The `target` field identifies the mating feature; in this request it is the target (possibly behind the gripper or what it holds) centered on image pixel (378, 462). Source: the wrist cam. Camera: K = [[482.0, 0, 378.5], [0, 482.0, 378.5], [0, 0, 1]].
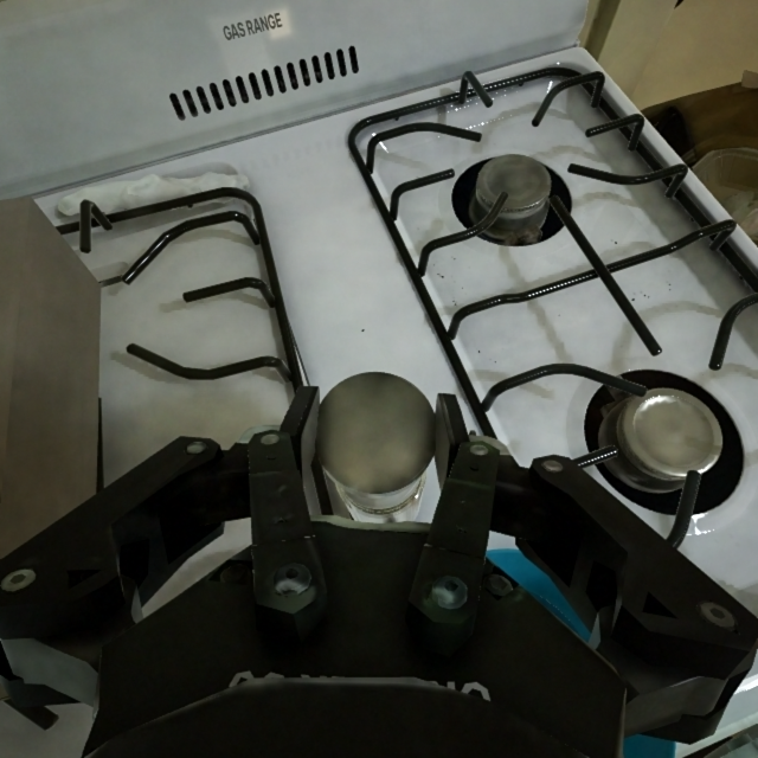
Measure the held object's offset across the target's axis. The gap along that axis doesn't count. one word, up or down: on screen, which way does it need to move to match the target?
down
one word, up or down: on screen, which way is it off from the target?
up
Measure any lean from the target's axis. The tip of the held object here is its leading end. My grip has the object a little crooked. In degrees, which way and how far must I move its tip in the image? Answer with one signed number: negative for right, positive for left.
-4°
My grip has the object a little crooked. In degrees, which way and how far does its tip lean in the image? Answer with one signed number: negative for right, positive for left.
4°
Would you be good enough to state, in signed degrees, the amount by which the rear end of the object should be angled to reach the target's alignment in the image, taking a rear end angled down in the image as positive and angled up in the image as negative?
-4°
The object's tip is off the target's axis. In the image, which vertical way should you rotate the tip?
Down
